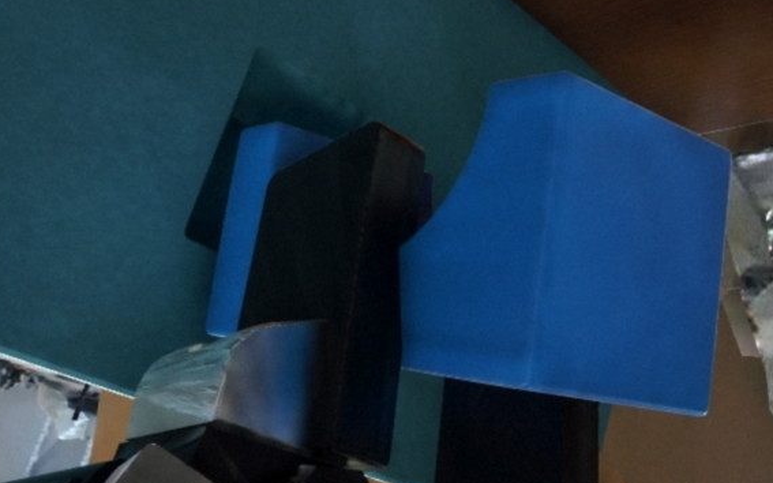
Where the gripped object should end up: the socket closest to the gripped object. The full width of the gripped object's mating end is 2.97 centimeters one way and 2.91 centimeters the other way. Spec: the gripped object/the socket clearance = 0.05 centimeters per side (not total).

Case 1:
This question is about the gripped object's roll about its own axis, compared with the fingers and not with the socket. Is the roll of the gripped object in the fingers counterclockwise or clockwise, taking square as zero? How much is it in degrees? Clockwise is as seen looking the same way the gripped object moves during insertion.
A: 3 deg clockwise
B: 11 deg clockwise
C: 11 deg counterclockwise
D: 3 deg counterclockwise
C

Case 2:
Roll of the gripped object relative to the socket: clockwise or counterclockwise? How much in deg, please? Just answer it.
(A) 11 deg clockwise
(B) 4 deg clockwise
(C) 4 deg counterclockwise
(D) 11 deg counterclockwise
D

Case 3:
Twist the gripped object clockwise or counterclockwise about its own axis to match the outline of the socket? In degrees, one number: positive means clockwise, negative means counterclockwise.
11

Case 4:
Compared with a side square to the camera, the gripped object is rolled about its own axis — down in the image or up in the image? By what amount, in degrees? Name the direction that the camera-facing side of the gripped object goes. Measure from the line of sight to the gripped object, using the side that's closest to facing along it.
up, 11 deg

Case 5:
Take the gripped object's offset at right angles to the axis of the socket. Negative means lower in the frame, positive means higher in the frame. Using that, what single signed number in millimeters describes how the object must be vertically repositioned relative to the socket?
+10.1 mm

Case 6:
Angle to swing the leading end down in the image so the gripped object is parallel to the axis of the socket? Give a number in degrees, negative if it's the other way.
0

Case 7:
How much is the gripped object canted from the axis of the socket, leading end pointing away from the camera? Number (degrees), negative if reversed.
0

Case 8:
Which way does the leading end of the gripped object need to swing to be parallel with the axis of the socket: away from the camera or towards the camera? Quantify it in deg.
0 deg

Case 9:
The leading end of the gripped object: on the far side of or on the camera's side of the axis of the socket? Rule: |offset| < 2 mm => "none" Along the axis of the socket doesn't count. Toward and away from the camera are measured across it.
none

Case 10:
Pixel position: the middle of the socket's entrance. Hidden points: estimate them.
[302, 181]

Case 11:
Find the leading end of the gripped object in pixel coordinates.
[306, 249]

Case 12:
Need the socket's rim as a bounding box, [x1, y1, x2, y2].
[181, 43, 403, 311]

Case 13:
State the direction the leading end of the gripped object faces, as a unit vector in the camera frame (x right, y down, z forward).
[-0.63, 0.03, 0.77]

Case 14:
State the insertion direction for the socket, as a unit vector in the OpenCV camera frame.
[-0.64, 0.03, 0.77]

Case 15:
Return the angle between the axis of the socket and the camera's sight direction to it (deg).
33 deg

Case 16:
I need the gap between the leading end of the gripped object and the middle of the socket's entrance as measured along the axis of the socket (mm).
1.4 mm

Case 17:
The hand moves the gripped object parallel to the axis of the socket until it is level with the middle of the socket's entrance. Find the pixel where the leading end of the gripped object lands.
[301, 249]

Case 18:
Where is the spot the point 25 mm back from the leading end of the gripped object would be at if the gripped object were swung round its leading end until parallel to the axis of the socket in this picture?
[414, 249]
